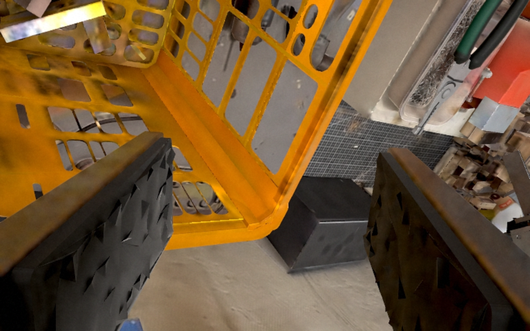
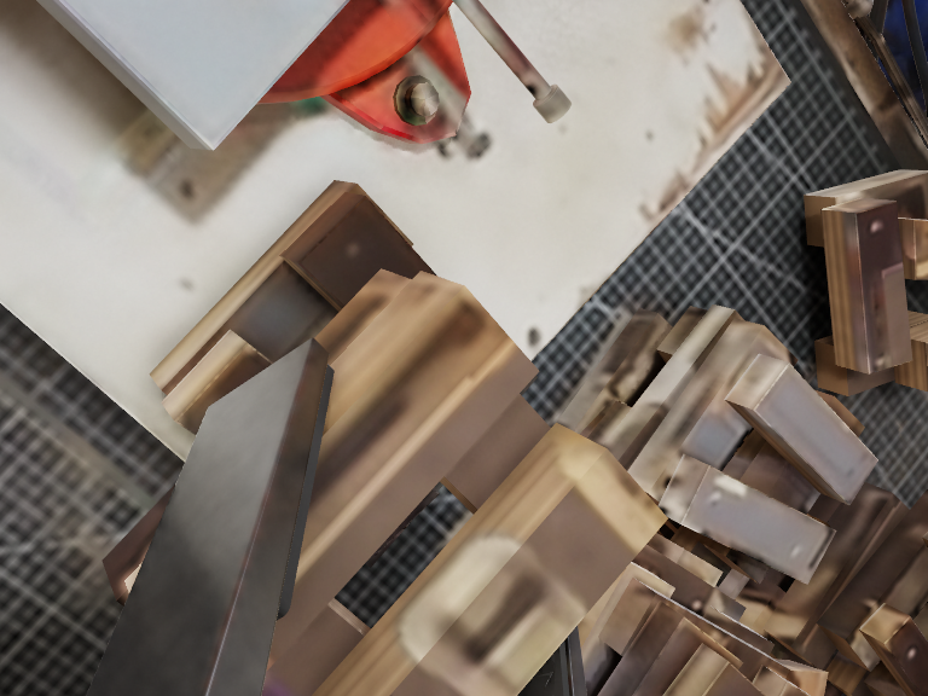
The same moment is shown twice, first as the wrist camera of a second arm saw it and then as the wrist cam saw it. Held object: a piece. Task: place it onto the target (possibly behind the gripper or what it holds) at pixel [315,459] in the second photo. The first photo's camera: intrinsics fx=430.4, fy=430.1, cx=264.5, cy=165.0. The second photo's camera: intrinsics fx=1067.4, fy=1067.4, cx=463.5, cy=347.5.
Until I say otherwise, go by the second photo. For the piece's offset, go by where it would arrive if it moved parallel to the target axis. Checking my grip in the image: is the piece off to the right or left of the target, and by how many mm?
Left, 2.5 mm
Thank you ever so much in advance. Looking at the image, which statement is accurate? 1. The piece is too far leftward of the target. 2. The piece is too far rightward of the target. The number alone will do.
1
